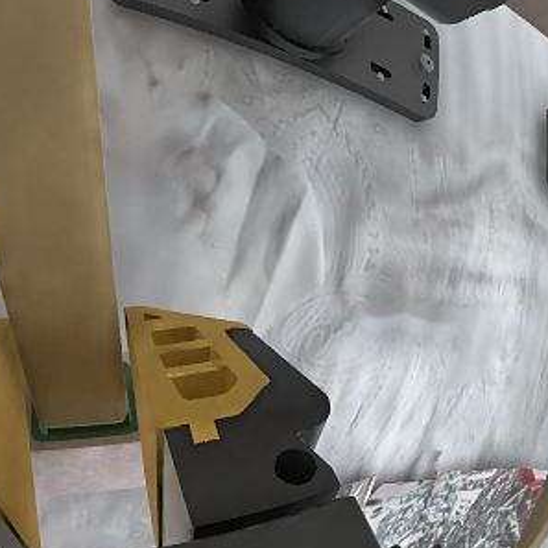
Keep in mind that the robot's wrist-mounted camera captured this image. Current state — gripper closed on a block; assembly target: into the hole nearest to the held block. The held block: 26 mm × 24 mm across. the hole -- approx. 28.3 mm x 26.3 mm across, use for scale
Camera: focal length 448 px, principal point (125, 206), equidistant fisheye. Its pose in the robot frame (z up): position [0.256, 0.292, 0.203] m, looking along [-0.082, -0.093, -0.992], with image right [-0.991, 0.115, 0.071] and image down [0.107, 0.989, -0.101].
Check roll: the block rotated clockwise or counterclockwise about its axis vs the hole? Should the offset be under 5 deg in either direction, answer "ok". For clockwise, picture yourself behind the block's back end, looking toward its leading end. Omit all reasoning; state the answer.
ok

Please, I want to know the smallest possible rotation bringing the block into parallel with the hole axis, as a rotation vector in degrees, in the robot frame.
[-2, 0, 0]

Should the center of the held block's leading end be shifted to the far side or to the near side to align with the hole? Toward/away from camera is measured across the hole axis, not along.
far side

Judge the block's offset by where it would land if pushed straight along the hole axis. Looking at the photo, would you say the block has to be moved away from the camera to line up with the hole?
Yes

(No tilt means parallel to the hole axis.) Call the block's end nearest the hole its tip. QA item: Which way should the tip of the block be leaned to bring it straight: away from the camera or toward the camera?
The tip should be leaned 2° away from the camera.

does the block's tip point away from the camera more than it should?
no

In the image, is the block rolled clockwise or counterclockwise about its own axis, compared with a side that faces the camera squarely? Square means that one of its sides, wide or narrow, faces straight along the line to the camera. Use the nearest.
clockwise

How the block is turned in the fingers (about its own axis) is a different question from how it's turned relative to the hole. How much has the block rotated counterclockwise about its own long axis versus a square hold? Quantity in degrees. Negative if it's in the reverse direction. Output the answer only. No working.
-2
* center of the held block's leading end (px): (83, 398)
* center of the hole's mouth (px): (83, 399)
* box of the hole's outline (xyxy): [38, 365, 132, 436]
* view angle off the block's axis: 41 deg
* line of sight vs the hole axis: 40 deg
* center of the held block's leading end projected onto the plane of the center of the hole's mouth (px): (85, 408)
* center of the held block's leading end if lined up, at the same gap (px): (81, 389)
